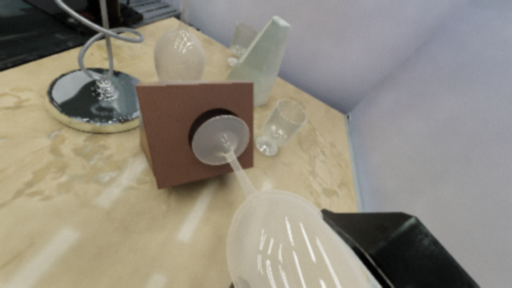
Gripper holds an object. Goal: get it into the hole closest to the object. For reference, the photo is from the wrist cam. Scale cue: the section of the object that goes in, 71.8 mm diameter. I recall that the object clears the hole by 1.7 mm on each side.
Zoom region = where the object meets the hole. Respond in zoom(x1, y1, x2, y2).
zoom(120, 38, 370, 288)
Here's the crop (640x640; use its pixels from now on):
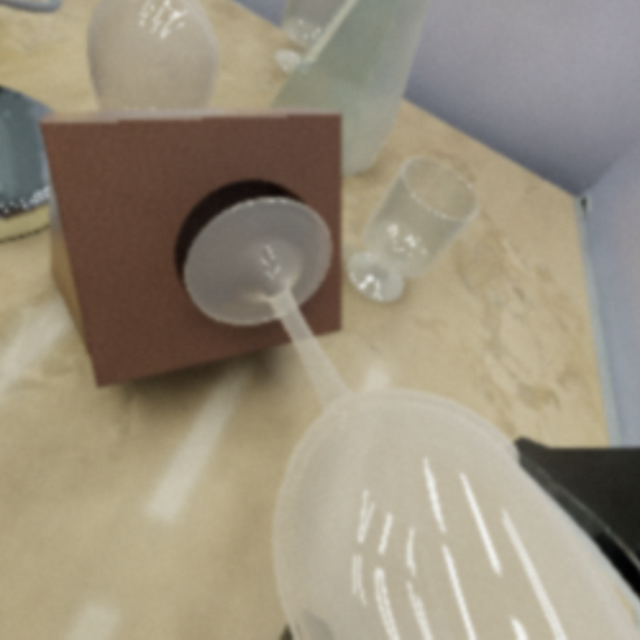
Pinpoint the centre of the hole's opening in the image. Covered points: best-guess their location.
(252, 253)
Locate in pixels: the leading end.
(261, 263)
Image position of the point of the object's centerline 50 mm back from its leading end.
(298, 330)
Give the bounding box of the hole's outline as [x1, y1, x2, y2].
[175, 180, 319, 321]
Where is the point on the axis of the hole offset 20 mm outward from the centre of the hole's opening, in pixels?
(264, 266)
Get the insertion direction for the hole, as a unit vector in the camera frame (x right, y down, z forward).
[-0.45, -0.33, 0.83]
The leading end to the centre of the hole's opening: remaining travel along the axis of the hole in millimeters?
Unclear from this far: roughly 0 to 22 mm. A closer look would help.
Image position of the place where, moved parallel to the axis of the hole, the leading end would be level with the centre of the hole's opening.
(252, 253)
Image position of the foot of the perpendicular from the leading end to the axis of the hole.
(261, 263)
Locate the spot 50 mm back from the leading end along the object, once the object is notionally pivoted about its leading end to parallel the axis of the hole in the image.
(299, 302)
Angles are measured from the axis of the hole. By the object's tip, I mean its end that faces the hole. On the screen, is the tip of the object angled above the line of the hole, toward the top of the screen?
Yes
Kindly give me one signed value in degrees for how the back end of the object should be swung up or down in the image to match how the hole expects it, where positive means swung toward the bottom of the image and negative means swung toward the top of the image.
-15°
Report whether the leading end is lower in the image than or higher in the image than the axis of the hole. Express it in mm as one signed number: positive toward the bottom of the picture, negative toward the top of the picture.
0.0
